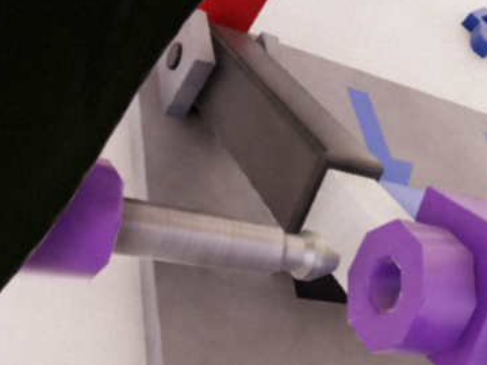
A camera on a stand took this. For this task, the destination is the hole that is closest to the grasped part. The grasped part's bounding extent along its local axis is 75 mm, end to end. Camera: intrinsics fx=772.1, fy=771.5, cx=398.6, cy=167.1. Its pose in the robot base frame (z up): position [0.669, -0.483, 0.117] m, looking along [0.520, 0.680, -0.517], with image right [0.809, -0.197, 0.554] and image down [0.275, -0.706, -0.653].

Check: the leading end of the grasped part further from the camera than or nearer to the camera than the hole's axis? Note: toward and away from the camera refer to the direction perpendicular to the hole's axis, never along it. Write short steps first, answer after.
Leading end at (334, 259), hole at (383, 284)
Gap along the axis ≈ 11.8 mm
Pushed straight in, it lands at (391, 267)
Its miss has a component of 6.6 px nearer to the camera
Scale that way ≈ 3.4 px/mm
Offset = 6.6 / 3.4 = 1.9 mm
Answer: Nearer
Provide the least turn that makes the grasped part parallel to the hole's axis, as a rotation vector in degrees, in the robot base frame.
[0, -1, 1]
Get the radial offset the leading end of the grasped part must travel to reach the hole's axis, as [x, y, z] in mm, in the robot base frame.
[0.2, -1.2, -3.5]
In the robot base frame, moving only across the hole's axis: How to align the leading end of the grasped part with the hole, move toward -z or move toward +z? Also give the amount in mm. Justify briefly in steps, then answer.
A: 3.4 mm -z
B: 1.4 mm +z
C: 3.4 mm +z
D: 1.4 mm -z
Move toward the bottom of the picture ≈ 3.1 mm, along [0.10, -0.77, -0.64]
Move further from the camera ≈ 1.9 mm, along [-0.06, 0.63, -0.77]
z: 3.1 × -0.64 + 1.9 × -0.77 = -3.4 mm
Answer: A
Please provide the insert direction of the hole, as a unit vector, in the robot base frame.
[0.99, 0.11, 0.02]
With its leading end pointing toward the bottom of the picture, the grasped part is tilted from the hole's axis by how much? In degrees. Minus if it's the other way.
1
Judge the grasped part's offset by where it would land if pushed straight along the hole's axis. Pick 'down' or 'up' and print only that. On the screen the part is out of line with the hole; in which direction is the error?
up
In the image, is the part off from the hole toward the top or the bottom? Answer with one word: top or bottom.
top
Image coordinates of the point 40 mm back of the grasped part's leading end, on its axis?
(84, 219)
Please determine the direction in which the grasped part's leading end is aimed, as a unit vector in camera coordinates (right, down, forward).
[0.79, 0.20, 0.58]
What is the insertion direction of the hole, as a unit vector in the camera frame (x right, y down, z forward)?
[0.79, 0.18, 0.58]
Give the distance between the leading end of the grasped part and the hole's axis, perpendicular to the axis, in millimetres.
3.7 mm
